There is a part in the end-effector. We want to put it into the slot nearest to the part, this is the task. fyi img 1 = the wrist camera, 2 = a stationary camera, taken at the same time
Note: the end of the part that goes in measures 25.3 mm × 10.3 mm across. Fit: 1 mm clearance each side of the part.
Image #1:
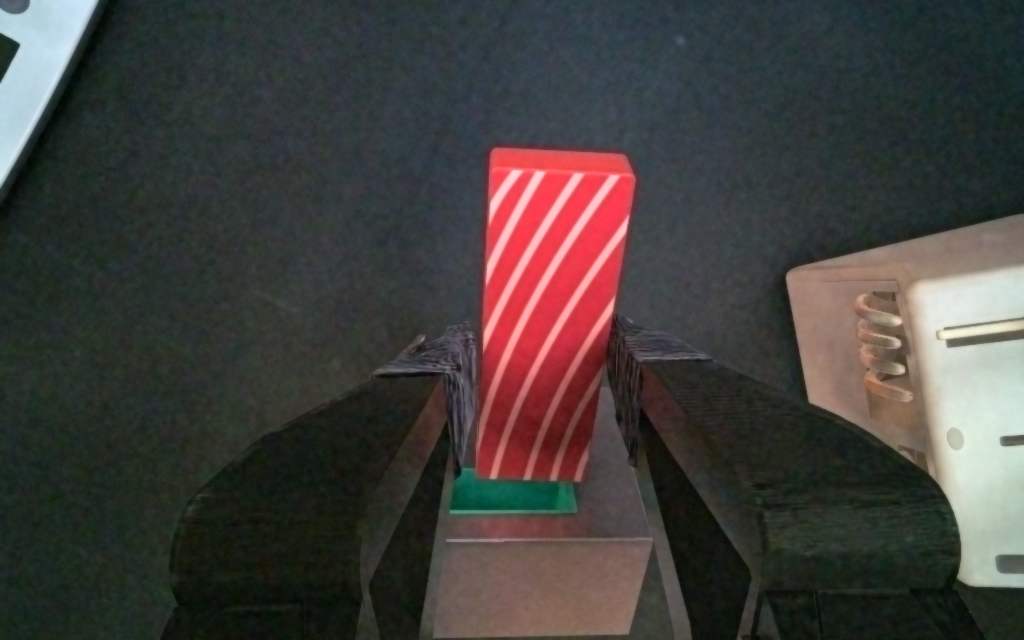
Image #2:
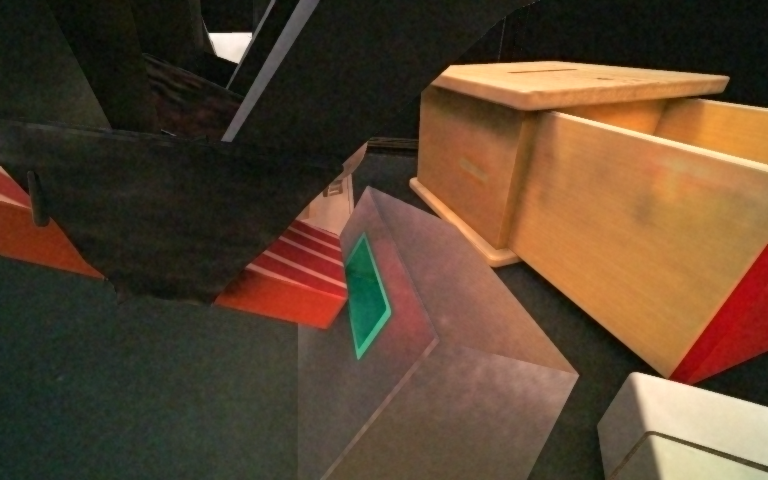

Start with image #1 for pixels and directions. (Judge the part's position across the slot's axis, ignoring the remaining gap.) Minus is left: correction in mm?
-4.5 mm
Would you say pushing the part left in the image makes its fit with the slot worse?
No
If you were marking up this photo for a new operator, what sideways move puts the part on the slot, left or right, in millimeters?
Left, 4.5 mm
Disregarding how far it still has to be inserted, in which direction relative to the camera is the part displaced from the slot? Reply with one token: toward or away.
away
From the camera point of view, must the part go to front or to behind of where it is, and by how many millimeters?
To front, 3.7 mm
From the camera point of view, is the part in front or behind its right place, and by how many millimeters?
Behind, 3.7 mm
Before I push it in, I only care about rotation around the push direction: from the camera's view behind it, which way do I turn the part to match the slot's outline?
Counterclockwise
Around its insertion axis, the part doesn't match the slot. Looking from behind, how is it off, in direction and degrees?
Clockwise by 2.4°
